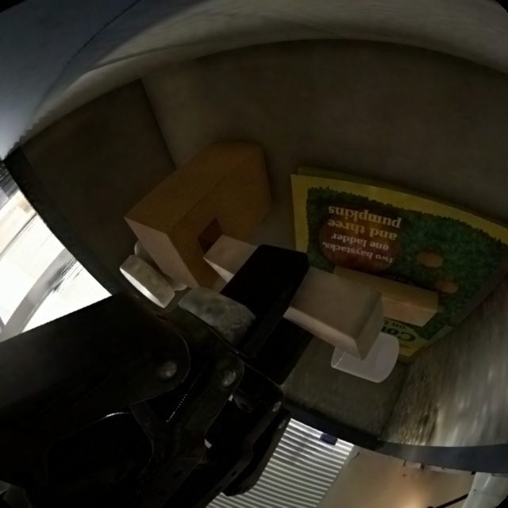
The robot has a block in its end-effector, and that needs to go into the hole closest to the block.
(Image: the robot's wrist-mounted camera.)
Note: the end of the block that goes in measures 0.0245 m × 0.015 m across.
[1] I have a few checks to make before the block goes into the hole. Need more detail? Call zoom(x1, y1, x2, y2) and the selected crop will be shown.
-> zoom(160, 150, 400, 390)
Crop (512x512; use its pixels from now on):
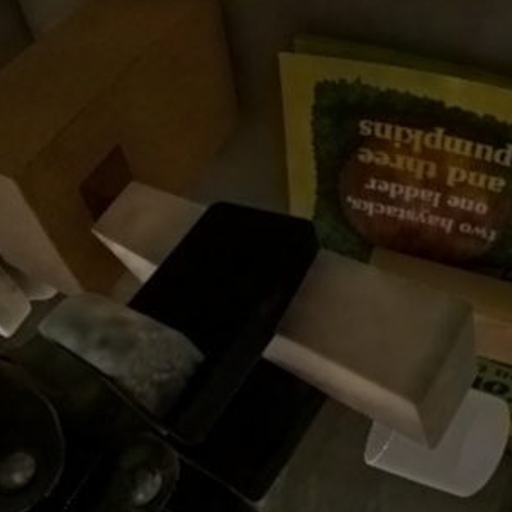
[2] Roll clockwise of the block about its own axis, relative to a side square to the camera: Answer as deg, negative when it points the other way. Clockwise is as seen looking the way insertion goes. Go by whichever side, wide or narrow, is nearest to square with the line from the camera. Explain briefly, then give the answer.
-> Across its leading end, its midline runs from (120, 260) to (159, 212)
Square to the camera, that would run from (126, 264) to (154, 208)
So it's rolled about 17° clockwise
Answer: 17
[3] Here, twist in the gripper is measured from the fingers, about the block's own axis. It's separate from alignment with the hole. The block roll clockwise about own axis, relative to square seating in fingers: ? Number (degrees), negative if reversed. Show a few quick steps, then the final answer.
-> Across its leading end, its midline runs from (120, 260) to (159, 212)
Square in the fingers, that would run from (118, 258) to (161, 215)
So it's rolled about 6° anticlockwise
Answer: -6
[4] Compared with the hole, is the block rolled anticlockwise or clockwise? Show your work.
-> Across its leading end, its midline runs from (120, 260) to (159, 212)
Matched to the hole, that would run from (117, 257) to (161, 215)
So it's rolled about 8° anticlockwise
Answer: anticlockwise
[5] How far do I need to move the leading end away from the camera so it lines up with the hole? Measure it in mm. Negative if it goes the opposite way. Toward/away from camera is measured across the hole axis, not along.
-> 0.4
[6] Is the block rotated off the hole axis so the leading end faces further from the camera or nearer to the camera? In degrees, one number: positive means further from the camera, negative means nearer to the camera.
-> 19
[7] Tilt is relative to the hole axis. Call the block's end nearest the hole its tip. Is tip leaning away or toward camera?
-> away
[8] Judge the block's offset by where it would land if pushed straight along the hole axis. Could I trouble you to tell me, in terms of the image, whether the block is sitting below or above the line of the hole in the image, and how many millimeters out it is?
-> Below, 5.8 mm
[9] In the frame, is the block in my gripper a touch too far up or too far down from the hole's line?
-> down
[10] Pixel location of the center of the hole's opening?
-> (115, 201)
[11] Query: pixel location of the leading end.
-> (140, 236)
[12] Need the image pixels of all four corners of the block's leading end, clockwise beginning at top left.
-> (131, 178), (184, 243), (148, 288), (88, 228)
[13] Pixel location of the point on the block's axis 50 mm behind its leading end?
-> (311, 319)
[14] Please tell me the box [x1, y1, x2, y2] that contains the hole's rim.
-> [77, 141, 146, 255]
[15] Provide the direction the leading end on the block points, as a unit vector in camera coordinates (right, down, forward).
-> [-0.65, -0.26, 0.71]
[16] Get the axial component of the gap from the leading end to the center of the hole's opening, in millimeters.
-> 10.7 mm
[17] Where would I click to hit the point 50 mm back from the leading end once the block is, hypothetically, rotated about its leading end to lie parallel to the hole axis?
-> (344, 314)
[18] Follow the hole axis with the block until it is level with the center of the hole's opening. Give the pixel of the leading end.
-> (105, 222)
